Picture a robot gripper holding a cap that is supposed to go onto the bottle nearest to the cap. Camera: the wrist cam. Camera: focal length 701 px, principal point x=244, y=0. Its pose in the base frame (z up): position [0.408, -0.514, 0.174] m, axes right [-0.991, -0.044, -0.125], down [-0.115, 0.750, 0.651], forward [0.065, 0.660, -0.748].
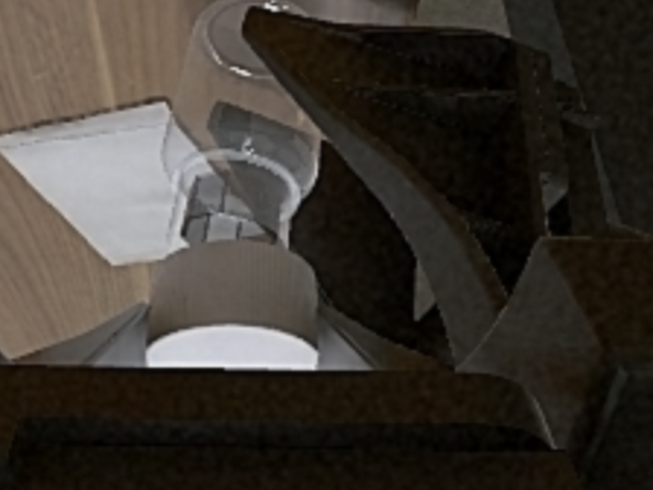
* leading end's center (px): x=233, y=281
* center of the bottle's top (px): x=227, y=238
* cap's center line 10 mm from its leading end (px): x=232, y=326
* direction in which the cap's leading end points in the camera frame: [0.01, -0.66, 0.75]
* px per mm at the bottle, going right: 3.8
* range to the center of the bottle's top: 19.6 cm
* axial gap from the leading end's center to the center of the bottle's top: 20.4 mm
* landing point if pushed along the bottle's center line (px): x=244, y=203
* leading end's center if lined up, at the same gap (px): x=215, y=314
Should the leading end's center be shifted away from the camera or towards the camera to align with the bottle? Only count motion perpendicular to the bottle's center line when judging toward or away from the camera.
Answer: away
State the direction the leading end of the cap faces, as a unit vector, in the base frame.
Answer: [0.12, 0.00, -0.99]
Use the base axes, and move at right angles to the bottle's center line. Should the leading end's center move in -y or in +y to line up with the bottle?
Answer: +y
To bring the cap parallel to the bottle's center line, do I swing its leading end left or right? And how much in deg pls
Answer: 7° right
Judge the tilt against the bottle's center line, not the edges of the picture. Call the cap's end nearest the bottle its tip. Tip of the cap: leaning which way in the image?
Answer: Left
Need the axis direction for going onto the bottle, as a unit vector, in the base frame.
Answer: [0.00, 0.00, -1.00]
